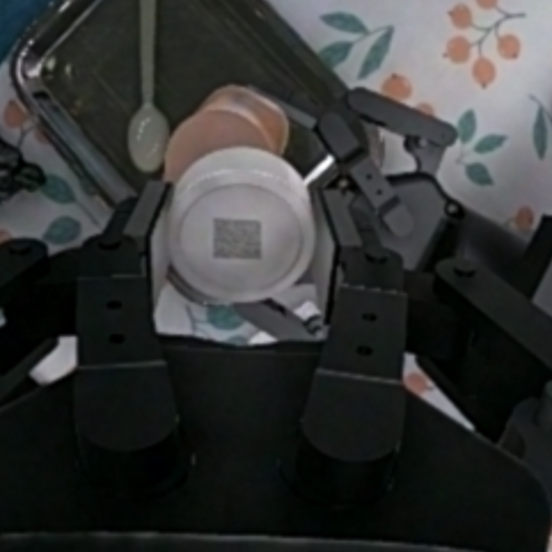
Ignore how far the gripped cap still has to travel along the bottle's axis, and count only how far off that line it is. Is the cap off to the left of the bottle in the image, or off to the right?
It's off to the right.

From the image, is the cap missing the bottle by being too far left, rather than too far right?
No

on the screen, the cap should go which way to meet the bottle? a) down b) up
b

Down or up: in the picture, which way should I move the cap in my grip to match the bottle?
up

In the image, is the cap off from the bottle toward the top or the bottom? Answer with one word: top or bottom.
bottom

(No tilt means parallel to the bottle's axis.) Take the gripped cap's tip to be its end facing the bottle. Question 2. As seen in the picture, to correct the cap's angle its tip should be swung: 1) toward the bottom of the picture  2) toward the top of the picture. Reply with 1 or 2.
1

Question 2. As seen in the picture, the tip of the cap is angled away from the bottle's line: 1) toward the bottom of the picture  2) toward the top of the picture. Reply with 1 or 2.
2

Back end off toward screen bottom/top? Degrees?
Toward screen bottom, 20°
